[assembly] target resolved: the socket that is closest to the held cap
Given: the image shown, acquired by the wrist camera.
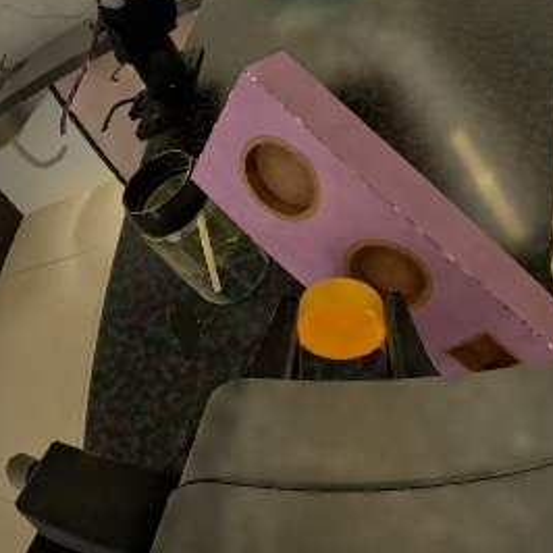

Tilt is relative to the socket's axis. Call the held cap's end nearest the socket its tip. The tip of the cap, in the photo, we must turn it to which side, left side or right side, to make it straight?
right

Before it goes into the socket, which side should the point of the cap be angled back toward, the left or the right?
It should be angled back toward the right.

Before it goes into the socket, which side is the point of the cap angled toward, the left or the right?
It's angled toward the left.

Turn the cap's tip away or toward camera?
toward

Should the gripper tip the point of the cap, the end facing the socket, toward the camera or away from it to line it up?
Toward the camera

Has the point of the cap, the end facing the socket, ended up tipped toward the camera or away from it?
Away from it

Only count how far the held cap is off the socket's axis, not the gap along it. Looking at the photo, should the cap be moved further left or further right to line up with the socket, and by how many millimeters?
Further right, 8.6 mm

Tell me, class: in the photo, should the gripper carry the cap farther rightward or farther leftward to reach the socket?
It should carry it farther rightward.
